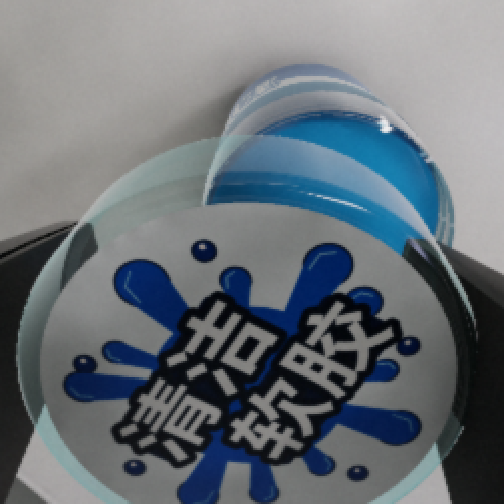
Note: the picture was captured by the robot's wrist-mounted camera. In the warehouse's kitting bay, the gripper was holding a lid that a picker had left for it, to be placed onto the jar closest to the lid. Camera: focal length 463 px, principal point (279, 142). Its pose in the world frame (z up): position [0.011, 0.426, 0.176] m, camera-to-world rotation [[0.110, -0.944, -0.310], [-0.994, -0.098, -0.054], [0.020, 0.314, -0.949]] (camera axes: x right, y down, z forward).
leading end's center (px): (254, 315)
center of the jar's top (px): (328, 238)
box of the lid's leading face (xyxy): [63, 133, 443, 456]
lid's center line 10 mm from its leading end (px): (251, 359)
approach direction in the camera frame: [-0.02, -0.31, 0.95]
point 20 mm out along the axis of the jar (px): (339, 287)
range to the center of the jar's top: 11.7 cm
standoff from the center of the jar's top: 34.1 mm
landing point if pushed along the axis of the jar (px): (258, 221)
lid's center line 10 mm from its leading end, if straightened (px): (252, 359)
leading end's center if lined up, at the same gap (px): (351, 336)

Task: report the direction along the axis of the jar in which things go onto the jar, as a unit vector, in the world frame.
[0.00, 0.00, -1.00]

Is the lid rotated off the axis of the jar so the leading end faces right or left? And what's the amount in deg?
1° right

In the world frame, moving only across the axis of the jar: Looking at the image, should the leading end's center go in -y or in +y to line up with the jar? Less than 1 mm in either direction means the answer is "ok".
-y

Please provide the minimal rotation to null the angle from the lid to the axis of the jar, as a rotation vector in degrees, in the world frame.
[1, 0, 0]

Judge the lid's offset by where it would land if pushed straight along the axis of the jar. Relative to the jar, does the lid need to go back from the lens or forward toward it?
Back from the lens, 6.5 mm.

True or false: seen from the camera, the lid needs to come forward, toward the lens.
False
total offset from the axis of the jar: 17.7 mm
